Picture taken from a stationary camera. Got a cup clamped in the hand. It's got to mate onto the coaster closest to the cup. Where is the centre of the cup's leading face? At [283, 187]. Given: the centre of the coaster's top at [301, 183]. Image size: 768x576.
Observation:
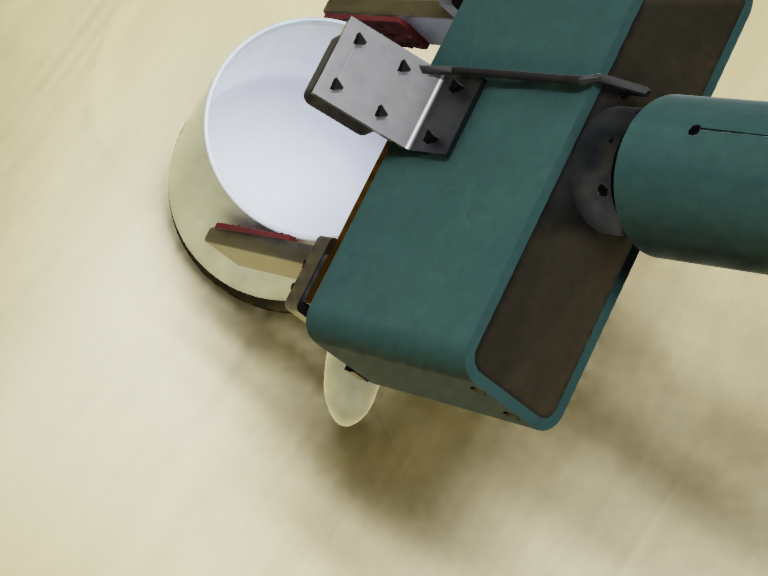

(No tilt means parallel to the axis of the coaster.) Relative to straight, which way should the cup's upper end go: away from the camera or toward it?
Its upper end should go away from the camera.

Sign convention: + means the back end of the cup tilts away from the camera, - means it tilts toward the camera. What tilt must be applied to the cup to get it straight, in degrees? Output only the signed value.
+6

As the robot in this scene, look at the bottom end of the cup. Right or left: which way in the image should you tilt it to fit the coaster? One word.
right

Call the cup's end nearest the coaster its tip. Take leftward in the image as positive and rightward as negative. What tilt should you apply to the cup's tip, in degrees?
-8°

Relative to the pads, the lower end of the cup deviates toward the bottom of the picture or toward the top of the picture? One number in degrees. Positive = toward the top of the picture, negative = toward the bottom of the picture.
0

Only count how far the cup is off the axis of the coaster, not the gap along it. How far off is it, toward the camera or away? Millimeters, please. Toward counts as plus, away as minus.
+4.4 mm

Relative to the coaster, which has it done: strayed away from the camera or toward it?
toward

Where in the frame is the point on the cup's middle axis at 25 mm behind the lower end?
[292, 172]

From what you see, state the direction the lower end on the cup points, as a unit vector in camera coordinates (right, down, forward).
[-0.17, 0.17, 0.97]

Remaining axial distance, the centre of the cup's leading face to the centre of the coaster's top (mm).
9.7 mm

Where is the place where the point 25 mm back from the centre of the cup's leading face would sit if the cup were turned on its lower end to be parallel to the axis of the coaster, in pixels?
[281, 166]
